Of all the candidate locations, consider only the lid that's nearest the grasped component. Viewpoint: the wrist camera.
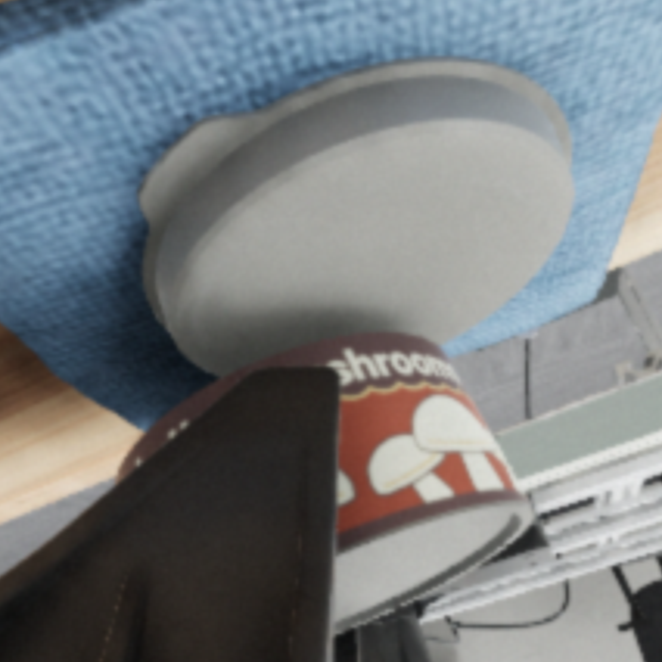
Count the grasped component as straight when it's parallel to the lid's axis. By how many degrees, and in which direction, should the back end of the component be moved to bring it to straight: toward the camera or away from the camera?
2°, away from the camera
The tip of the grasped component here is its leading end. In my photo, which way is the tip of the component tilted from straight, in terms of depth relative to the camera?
Away from the camera
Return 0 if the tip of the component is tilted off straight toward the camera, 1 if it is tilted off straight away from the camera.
1
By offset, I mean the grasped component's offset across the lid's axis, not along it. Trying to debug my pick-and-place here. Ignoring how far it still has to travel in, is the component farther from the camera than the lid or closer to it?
Farther
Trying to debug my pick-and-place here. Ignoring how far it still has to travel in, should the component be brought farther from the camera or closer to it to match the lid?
Closer
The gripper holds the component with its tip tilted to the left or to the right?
The tip is tilted to the left.
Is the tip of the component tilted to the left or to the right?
The tip is tilted to the left.
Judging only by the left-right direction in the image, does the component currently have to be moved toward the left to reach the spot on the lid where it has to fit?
No
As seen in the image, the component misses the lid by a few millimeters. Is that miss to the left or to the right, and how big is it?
To the left, 20.9 mm
